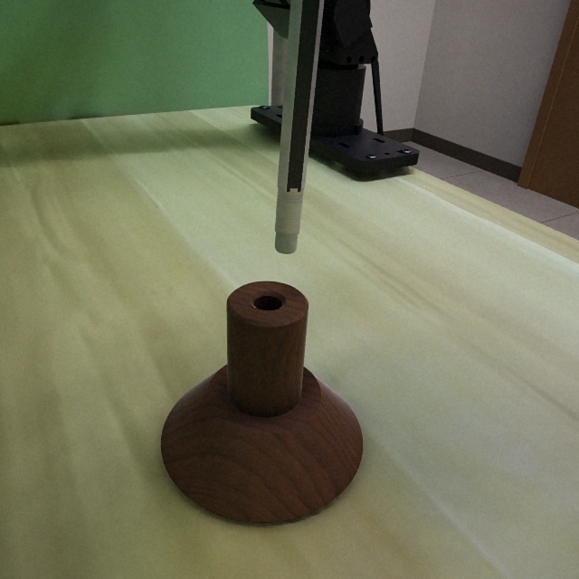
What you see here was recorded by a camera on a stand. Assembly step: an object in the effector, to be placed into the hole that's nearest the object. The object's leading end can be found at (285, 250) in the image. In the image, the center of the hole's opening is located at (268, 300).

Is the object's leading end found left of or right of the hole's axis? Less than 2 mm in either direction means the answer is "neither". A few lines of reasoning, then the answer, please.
Bottom at (285, 250), hole at (268, 300)
Gap along the axis ≈ 17.4 mm
Pushed straight in, it lands at (282, 299)
Its miss has a component of 14.8 px right
Scale that way ≈ 3.16 px/mm
Offset = 14.8 / 3.16 = 4.7 mm
Answer: Right

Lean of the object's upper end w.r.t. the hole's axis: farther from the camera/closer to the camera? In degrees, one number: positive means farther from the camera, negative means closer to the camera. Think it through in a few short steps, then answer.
If it were straight, the object would be seen about 63° from end-on
It's seen about 62° from end-on
Its upper end leans 63 - 62 = 1° closer to the camera, so its bottom points farther from the camera
Answer: -1

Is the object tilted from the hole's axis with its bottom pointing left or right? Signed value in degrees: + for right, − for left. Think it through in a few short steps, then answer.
Bottom at (285, 250)
50 mm back along its center line: (301, 73)
If it were straight, that would be at (295, 72)
The difference has a component of 6.1 px right
At about 4.0 px/mm, that's 6.1 / 4.0 = 1.5 mm
Its upper end leans asin(1.5 / 50) = 2° that way, so its bottom points left
Answer: -2
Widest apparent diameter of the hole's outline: 32 px
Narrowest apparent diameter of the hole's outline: 18 px
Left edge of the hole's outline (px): (251, 299)
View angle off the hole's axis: 57 degrees
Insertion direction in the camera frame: [-0.05, 0.85, 0.52]
